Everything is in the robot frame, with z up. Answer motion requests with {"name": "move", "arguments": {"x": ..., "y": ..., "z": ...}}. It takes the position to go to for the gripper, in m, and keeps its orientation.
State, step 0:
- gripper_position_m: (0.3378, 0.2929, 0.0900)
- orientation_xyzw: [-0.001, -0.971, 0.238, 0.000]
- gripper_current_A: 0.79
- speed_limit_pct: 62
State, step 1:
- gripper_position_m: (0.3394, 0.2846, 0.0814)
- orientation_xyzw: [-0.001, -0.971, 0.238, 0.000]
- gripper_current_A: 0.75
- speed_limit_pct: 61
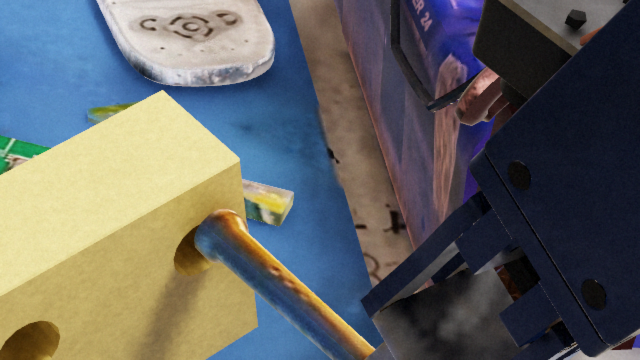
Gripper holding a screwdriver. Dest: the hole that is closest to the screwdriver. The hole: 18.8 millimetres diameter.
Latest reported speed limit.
61%

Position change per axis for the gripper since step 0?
(0.0016, -0.0083, -0.0086)
